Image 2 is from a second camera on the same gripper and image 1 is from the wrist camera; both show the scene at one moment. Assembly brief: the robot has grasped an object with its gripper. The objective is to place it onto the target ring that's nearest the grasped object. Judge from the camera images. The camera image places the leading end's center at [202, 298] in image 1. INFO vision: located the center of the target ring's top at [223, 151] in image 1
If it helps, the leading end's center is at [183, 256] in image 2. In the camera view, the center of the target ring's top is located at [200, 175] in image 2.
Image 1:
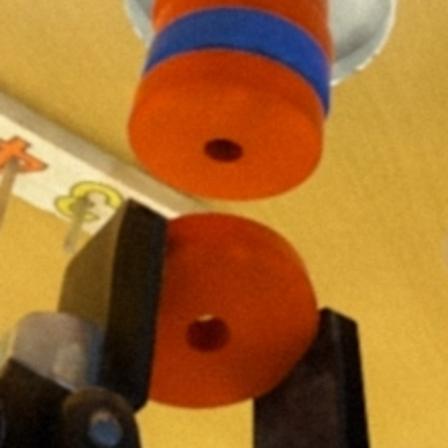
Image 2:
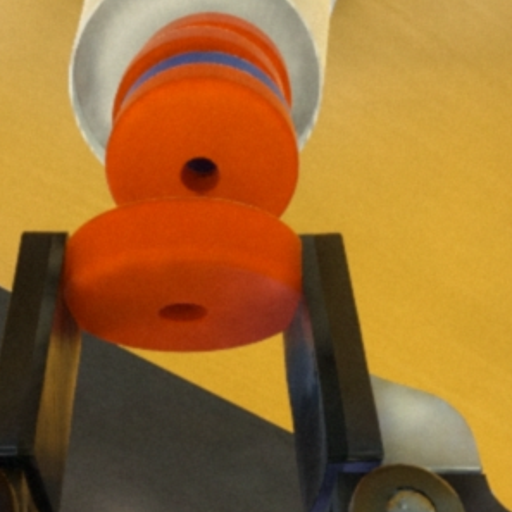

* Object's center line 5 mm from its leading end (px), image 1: [205, 316]
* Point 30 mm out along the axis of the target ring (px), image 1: [203, 293]
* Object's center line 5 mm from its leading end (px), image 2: [183, 285]
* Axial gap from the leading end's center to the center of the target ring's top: 29.8 mm
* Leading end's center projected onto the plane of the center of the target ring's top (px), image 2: [194, 166]
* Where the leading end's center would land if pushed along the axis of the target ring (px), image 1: [222, 158]

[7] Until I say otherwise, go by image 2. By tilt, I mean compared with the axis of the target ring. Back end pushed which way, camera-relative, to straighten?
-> Toward the camera.

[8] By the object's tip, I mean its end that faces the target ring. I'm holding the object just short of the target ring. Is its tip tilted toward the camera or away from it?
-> Toward the camera.

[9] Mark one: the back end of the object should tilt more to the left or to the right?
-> left

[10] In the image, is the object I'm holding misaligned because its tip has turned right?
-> No

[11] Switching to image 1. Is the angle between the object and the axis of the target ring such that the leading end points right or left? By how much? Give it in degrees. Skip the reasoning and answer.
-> 10.5° left

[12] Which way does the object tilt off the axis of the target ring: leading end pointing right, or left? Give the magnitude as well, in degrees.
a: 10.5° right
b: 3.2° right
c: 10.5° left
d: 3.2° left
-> c
